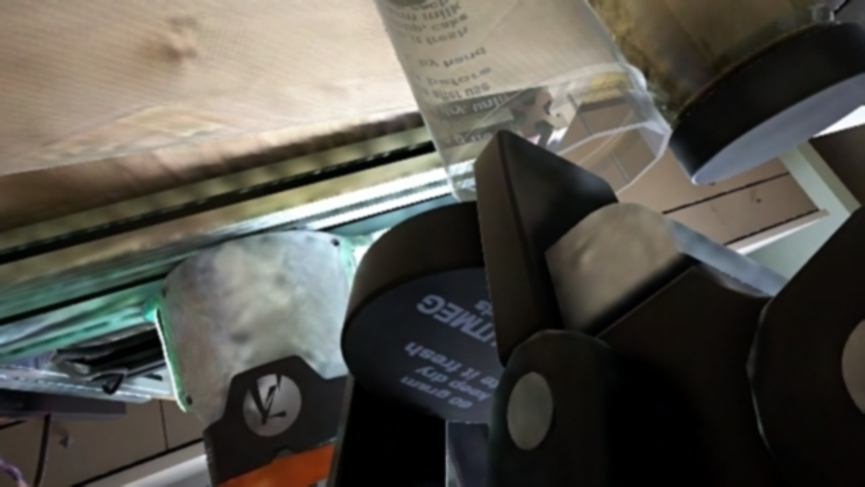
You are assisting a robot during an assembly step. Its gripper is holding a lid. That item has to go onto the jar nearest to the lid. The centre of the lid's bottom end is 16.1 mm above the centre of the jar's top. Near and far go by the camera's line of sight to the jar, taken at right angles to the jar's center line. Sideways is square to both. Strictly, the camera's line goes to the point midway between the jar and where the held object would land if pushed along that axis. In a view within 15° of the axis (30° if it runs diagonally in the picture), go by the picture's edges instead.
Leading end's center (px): (484, 301)
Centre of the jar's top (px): (568, 191)
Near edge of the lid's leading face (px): (439, 203)
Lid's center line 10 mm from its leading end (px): (486, 345)
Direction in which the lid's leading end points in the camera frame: [0.04, -0.69, 0.72]
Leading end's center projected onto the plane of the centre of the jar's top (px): (453, 229)
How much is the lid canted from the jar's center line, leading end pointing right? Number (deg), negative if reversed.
11
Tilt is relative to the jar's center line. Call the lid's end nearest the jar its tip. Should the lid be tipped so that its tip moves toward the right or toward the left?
Its tip should move toward the left.
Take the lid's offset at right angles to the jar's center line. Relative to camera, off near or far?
Near
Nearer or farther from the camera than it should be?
nearer
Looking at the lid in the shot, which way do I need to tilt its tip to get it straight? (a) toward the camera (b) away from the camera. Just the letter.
a
